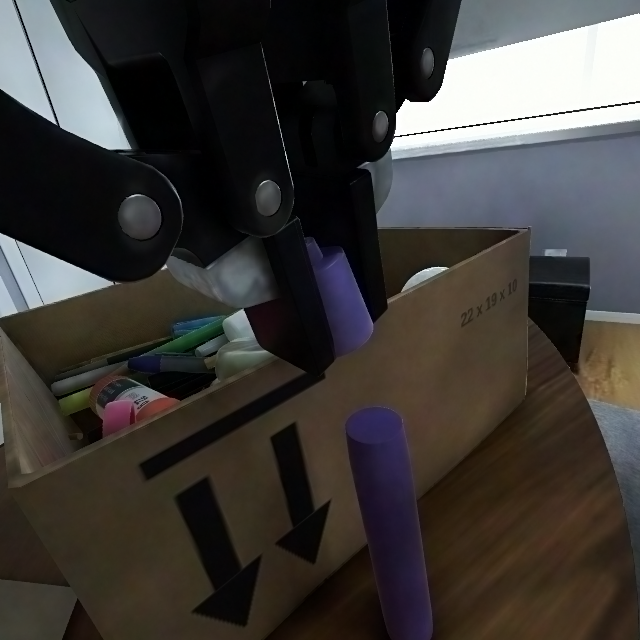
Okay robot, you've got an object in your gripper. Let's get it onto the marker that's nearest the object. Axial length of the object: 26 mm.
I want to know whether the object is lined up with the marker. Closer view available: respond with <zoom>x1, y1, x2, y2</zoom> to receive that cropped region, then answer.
<zoom>200, 230, 440, 470</zoom>
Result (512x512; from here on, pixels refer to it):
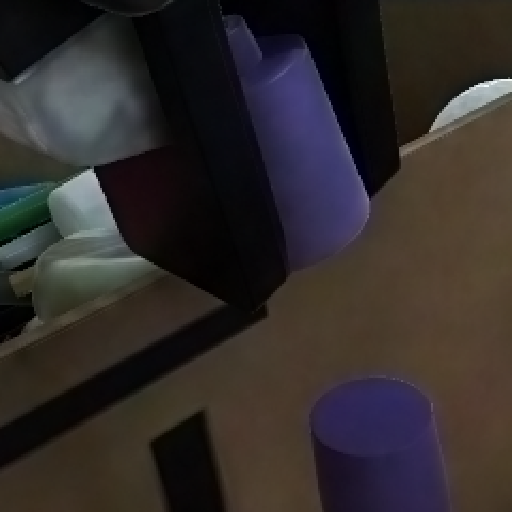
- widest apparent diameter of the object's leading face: 139 px
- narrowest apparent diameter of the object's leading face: 67 px
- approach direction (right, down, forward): [0.18, 0.91, 0.38]
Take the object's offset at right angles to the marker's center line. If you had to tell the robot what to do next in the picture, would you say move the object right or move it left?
I'd say move it right.
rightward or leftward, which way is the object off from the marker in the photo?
leftward
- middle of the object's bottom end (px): [307, 232]
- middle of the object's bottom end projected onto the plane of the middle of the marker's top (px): [339, 417]
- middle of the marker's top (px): [370, 412]
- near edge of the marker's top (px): [378, 455]
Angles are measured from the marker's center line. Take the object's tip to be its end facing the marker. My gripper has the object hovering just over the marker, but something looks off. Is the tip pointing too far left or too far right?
Too far right.
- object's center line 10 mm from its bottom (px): [270, 160]
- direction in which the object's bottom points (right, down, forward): [0.43, 0.80, 0.42]
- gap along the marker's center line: 26 mm
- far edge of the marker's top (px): [363, 376]
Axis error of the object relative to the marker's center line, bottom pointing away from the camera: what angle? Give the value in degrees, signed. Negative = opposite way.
5
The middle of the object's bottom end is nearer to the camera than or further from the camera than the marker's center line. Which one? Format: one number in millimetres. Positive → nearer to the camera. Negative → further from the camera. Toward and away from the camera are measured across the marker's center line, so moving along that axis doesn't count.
0
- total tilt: 16 deg
